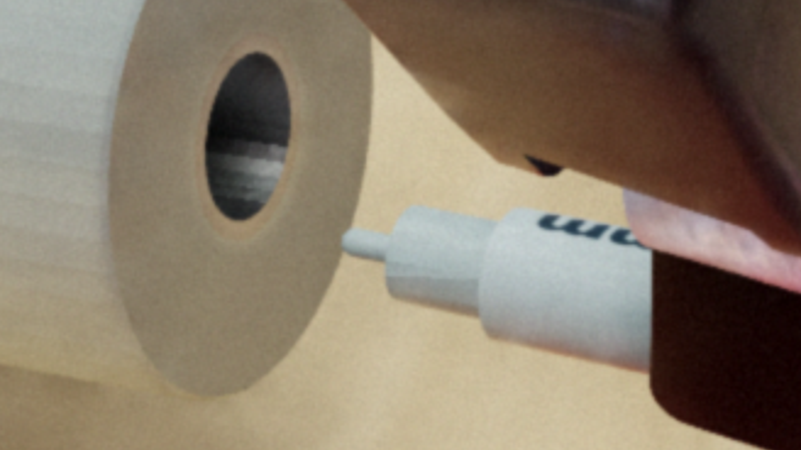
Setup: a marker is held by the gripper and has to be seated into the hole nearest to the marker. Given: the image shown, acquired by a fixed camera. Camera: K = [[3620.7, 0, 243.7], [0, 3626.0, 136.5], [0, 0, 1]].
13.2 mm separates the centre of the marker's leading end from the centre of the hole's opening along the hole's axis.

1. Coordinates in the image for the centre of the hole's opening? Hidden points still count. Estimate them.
[248, 136]
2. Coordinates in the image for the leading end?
[343, 239]
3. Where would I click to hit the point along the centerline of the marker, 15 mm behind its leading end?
[492, 270]
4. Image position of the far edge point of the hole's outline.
[288, 143]
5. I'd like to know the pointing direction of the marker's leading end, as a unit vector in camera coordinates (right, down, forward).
[-0.86, -0.17, 0.48]
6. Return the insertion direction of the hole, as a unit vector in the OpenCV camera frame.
[-0.86, -0.13, 0.49]
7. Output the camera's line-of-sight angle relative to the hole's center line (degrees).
61
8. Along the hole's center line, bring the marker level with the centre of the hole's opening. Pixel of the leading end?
[216, 219]
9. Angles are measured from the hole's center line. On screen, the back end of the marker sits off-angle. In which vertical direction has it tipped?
Down
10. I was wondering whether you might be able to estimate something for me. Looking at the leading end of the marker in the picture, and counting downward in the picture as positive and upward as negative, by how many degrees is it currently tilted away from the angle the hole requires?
-2°
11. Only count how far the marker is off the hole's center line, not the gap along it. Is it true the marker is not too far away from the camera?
Yes
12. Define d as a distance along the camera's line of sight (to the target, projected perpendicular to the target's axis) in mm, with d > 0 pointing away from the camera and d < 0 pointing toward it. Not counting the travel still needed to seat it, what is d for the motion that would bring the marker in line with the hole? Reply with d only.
3.7
